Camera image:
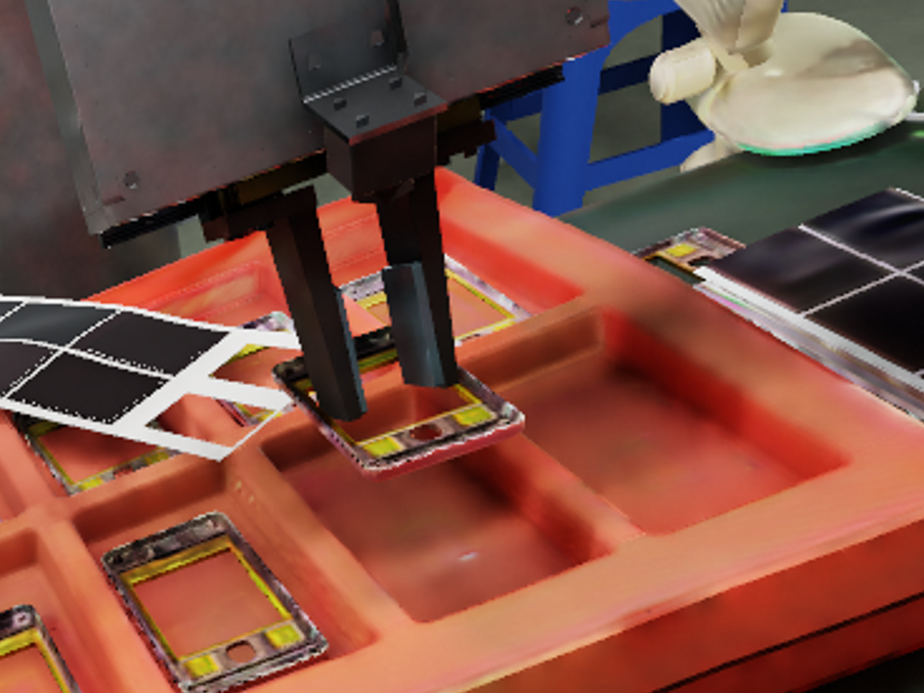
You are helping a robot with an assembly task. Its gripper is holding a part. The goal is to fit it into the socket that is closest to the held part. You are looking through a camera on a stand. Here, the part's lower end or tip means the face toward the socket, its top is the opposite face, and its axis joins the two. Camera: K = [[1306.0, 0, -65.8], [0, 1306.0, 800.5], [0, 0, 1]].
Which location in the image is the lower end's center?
(388, 403)
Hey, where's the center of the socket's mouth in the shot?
(416, 490)
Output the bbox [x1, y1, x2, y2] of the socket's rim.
[253, 382, 619, 622]
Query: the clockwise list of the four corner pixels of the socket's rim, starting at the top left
(253, 444), (412, 382), (619, 547), (421, 622)
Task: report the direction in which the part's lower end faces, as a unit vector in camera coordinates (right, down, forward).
[0.30, 0.74, 0.60]
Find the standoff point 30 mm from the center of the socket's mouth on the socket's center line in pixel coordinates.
(414, 411)
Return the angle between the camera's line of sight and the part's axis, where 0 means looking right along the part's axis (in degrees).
64
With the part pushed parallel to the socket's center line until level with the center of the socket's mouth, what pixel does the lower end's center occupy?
(391, 484)
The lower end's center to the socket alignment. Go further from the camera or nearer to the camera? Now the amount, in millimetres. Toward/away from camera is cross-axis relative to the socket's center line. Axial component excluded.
4.9 mm nearer
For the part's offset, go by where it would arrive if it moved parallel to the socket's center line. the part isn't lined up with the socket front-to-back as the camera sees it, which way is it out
back, away from the camera
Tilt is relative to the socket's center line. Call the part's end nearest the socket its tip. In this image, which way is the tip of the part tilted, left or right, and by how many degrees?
Right, 2 degrees
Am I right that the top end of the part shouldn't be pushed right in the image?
No
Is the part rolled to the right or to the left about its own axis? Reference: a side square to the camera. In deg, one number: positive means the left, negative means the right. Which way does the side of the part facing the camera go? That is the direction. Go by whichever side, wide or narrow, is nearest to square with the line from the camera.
-20
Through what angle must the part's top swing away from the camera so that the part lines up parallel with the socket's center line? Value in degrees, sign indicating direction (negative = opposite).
-4
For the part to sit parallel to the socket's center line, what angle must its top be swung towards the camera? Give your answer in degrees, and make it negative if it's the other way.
4
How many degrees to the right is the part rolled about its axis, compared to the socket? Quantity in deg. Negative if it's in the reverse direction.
-5
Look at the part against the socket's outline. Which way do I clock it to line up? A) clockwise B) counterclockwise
B
